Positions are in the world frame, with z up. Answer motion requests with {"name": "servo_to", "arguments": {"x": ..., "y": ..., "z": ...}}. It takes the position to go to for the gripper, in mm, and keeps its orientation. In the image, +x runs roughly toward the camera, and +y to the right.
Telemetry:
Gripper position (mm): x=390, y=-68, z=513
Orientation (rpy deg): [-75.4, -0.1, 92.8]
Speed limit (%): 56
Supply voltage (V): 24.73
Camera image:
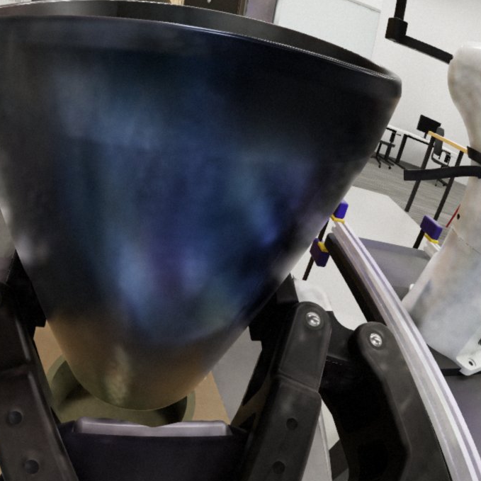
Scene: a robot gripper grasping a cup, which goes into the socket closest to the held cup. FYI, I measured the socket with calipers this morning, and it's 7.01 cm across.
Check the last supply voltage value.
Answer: 24.73 V
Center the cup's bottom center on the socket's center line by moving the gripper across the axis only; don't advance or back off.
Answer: {"name": "servo_to", "arguments": {"x": 389, "y": -76, "z": 513}}
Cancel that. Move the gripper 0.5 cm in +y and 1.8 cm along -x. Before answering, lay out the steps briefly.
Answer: Now at x=390, y=-68, z=513
Move by x=-18, y=5, z=0
x: 390 - 18 = 372
y: -68 + 5 = -63
z: 513 + 0 = 513
Final answer: {"name": "servo_to", "arguments": {"x": 372, "y": -63, "z": 513}}
